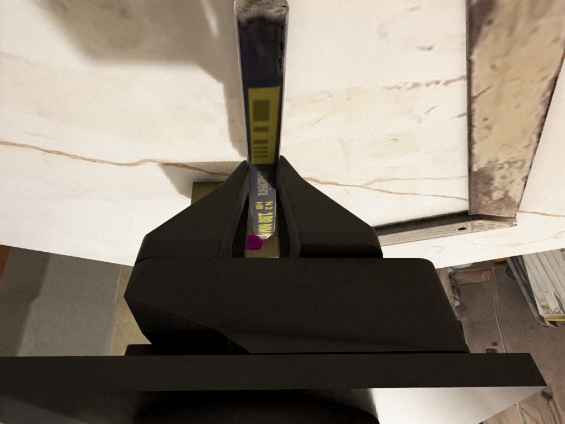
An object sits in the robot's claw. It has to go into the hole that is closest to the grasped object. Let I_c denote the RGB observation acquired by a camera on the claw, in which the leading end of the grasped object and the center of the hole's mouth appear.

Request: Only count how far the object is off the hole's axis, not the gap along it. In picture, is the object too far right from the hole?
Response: Yes
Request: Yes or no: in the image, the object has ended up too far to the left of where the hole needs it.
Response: No
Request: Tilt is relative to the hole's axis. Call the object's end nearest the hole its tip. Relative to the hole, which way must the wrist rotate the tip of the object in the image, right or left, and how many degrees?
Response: Right, 6 degrees
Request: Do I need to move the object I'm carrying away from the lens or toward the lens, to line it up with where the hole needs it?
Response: I need to move it away from the lens.
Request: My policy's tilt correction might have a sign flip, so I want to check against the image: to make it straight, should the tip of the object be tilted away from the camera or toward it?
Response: The tip should be tilted away from the camera.
